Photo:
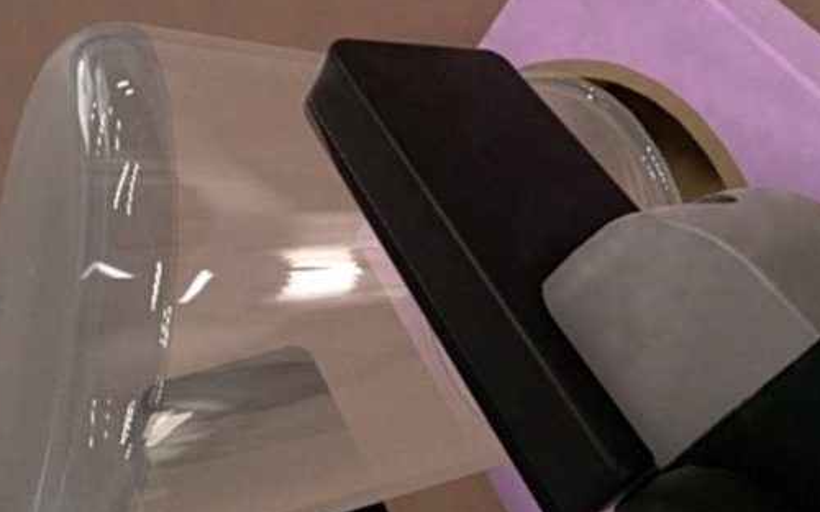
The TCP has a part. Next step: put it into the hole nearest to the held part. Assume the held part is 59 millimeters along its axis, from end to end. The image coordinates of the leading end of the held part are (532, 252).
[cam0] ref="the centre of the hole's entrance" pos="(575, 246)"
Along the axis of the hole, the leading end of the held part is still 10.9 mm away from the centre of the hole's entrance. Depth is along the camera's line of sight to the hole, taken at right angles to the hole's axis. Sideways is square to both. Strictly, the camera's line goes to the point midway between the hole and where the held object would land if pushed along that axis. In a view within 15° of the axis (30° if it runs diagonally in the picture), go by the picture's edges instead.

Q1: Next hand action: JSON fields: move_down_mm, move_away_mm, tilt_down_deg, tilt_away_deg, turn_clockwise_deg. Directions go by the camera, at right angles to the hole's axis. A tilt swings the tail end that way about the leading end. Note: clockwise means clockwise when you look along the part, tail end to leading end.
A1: {"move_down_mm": 0.6, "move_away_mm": 0.9, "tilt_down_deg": 7, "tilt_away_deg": -4, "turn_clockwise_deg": 0}
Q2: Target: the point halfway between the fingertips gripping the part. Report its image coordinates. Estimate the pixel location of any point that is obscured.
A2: (291, 229)
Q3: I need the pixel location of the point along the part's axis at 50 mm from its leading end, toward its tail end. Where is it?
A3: (136, 271)
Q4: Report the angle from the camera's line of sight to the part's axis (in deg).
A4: 45 deg
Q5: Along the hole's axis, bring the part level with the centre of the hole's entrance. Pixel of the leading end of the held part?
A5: (579, 241)
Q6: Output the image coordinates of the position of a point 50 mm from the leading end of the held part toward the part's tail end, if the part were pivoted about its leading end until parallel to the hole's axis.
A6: (152, 345)
